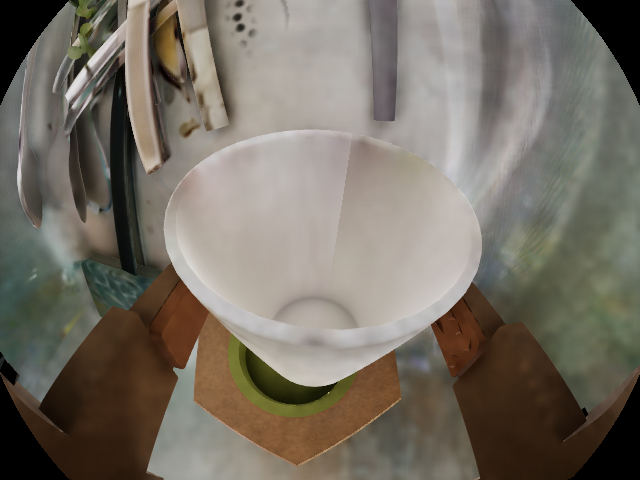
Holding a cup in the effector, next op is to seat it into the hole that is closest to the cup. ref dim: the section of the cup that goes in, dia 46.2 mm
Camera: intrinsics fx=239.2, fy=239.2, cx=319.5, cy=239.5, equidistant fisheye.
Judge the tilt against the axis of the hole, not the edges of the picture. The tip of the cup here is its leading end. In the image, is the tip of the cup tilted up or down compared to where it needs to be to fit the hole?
down
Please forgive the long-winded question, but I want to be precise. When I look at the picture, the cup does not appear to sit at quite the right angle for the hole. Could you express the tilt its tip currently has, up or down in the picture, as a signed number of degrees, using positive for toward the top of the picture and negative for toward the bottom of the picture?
-8°
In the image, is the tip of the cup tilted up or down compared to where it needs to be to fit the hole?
down
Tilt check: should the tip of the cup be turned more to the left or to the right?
right
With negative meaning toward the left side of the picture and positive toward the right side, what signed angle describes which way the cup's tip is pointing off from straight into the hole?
-3°
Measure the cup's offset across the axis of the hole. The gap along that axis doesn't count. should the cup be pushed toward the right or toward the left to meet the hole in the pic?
toward the left
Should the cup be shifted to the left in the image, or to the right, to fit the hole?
It should be shifted to the left.
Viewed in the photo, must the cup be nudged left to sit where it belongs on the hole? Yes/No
Yes
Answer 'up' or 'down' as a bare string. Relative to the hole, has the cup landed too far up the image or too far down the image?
up
